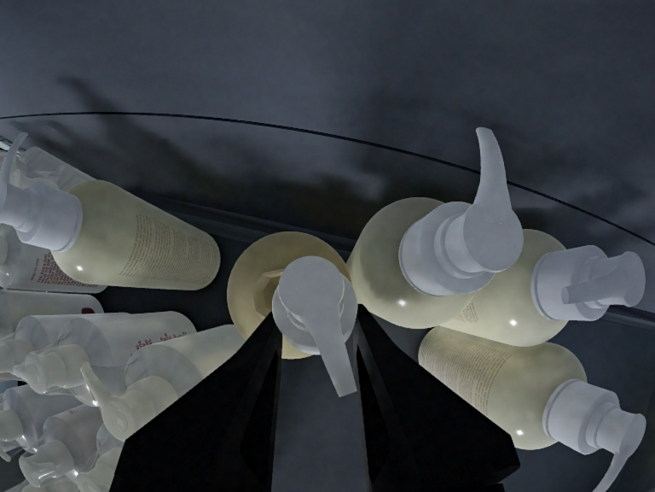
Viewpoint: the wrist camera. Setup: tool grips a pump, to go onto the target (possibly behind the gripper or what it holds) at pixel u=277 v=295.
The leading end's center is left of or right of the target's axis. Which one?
Right

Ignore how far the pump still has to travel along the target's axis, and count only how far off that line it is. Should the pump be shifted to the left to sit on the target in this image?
Yes

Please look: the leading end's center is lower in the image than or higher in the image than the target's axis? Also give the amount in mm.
8.2 mm lower

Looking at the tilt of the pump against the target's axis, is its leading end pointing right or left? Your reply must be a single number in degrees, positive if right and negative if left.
0

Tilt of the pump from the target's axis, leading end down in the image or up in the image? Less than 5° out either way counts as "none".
Down

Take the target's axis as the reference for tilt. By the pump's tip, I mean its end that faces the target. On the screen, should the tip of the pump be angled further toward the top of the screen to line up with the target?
Yes

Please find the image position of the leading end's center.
[317, 317]

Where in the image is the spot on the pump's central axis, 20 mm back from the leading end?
[314, 304]

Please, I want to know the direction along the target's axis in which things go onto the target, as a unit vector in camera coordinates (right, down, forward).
[0.02, 0.15, 0.99]

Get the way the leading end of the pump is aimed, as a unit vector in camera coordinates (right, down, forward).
[0.01, 0.44, 0.90]

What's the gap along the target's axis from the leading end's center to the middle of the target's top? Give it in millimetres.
Can't tell exactly when looking along the axis: probably 1 to 16 mm. A look from the side would help.

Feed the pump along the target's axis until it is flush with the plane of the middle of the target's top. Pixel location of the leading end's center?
[318, 315]
